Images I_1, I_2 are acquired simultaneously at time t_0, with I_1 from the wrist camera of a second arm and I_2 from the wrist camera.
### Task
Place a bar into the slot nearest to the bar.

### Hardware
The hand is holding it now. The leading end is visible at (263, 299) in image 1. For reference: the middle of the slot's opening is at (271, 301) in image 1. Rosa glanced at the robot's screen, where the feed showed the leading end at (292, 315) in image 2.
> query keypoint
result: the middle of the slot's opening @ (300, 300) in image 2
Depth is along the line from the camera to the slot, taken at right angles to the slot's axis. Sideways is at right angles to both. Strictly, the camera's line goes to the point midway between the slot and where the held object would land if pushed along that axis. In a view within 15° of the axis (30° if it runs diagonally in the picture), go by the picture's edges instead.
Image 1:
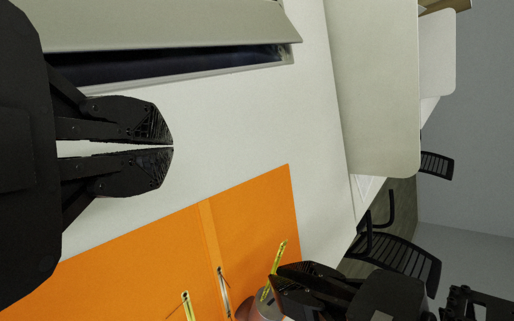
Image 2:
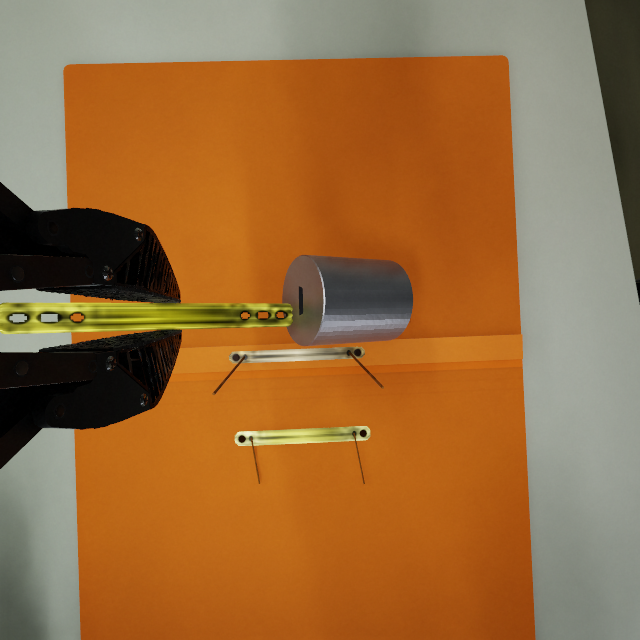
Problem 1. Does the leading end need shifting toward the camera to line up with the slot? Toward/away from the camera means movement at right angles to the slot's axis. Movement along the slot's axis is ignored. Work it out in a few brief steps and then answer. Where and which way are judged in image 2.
Image 2: leading end at (292, 315), slot at (300, 300)
Image 1: leading end at (263, 299), slot at (271, 301)
Let g be the gap along the axis, d the offset away from image 2's camera, and s the offset downward in image 2
s ≈ 8.1 mm
In image 2 it looks 5.1 mm out along the axis: 0.89 g + 0.46 d - 0.01 s = 5.1
In image 1 it looks -12.3 mm across the axis (right is positive): -0.94 d - 0.34 s = -12.3
Solving: g = 0.6 mm, d = 10.2 mm
Answer: yes
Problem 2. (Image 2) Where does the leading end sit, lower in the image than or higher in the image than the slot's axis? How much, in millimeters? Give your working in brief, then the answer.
Leading end at (292, 315), slot at (300, 300)
Gap along the axis ≈ 0.6 mm
Pushed straight in, it lands at (293, 314)
Its miss has a component of 14.0 px down in the image
Scale that way ≈ 1.73 px/mm
Offset = 14.0 / 1.73 = 8.1 mm
Answer: 8.1 mm lower
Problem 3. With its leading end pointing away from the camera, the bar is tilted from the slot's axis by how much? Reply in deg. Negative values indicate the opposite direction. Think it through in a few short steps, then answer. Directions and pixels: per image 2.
Leading end at (292, 315)
50 mm back along its center line: (205, 316)
If it were straight, that would be at (206, 316)
The difference has a component of 0.6 px away from the camera
At about 0.47 px/mm, that's 0.6 / 0.47 = 1.3 mm
Its rear end leans asin(1.3 / 50) = 1° that way, so its leading end points toward the camera
Answer: -1
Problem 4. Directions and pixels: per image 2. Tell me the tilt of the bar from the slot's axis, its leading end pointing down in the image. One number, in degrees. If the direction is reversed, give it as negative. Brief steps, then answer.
Leading end at (292, 315)
50 mm back along its center line: (205, 316)
If it were straight, that would be at (206, 316)
The difference has a component of 0.9 px up in the image
At about 1.9 px/mm, that's 0.9 / 1.9 = 0.5 mm
Its rear end leans asin(0.5 / 50) = 1° that way, so its leading end points down in the image
Answer: 1
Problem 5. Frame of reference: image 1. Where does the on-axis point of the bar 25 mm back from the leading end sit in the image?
(266, 290)
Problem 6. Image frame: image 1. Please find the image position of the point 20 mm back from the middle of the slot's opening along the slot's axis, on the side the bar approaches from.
(274, 295)
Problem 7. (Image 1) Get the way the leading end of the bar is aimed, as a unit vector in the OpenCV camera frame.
[-0.19, 0.85, 0.48]
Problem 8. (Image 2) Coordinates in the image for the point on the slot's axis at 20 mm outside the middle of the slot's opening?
(267, 300)
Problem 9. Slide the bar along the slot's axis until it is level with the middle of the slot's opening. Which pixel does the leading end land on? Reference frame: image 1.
(263, 299)
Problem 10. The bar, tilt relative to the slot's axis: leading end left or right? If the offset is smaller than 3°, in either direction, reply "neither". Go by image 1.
neither
